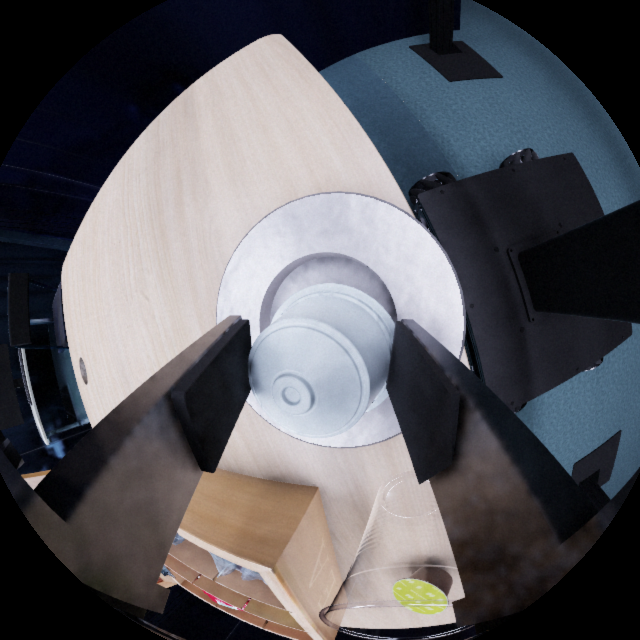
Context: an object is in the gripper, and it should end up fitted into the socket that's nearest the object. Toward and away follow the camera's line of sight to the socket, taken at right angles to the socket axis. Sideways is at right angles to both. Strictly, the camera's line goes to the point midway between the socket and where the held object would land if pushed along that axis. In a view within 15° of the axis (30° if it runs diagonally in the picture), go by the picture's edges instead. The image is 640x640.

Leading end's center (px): (330, 354)
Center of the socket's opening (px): (322, 326)
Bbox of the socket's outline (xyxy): [259, 252, 397, 395]
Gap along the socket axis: 4.8 mm
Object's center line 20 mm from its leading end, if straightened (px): (313, 368)
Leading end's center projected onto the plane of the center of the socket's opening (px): (334, 352)
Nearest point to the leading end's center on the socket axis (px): (318, 327)
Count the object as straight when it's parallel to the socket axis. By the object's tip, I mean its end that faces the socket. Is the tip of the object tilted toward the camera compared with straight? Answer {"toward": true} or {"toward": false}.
{"toward": true}
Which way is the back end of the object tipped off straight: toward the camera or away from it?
The back end is tipped away from the camera.
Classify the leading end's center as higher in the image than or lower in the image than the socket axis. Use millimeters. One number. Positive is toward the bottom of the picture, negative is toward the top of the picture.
+11.5
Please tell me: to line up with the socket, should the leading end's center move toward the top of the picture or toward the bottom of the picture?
Up
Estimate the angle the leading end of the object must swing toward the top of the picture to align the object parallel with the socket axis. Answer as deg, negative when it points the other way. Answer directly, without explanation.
-4
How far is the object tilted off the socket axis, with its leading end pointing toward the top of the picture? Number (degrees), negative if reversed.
+4
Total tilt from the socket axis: 5°
